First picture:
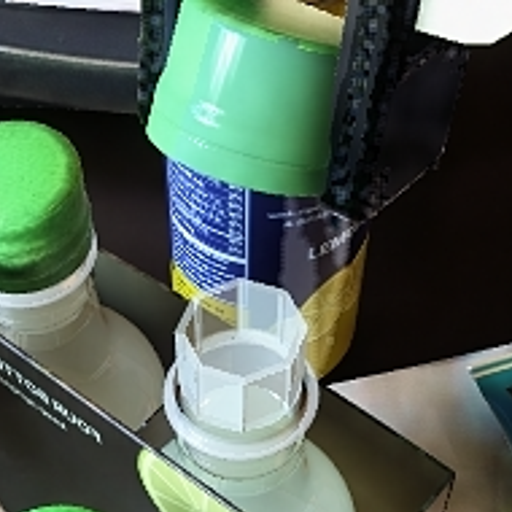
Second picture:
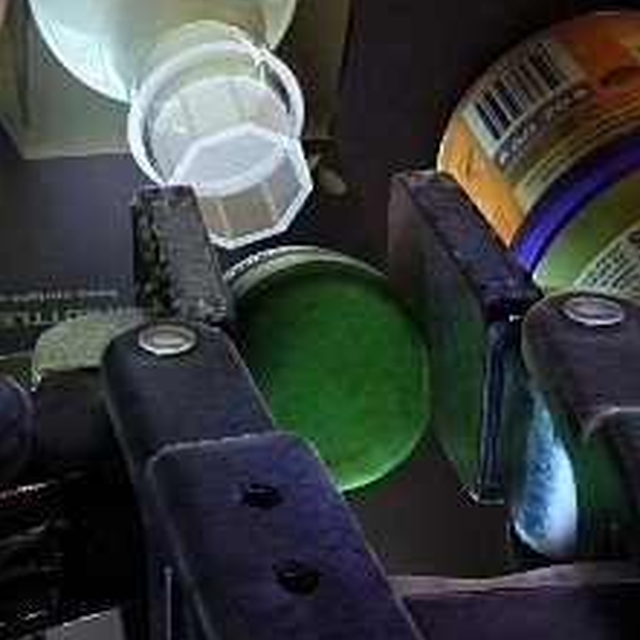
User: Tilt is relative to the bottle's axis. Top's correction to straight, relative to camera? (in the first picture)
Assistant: 28° toward the camera.
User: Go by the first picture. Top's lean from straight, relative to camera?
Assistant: 28° away from the camera.
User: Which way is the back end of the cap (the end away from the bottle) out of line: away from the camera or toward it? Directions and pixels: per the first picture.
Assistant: Away from the camera
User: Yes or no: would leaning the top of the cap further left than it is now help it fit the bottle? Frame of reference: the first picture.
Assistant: yes
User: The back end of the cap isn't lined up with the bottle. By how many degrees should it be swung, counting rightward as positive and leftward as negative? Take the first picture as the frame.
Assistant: -17°
